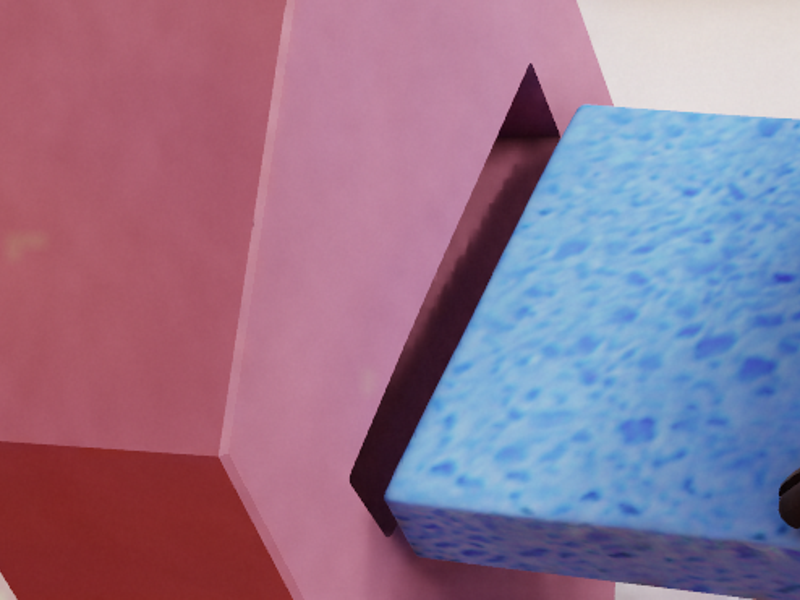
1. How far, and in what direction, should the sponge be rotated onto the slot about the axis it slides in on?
2 degrees counterclockwise
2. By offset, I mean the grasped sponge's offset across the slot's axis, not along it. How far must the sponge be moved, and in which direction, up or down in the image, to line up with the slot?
4 mm up
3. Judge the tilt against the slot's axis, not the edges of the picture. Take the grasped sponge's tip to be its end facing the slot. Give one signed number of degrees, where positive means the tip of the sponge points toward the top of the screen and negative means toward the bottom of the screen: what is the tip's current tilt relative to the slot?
3
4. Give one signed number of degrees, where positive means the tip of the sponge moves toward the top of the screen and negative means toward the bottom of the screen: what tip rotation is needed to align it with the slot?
-3
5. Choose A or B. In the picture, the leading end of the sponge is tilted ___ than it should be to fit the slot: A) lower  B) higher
B
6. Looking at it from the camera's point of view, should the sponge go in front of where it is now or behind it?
front
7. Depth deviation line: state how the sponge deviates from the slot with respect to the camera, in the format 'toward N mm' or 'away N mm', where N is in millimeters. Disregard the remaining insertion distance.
away 6 mm
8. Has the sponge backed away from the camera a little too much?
Yes
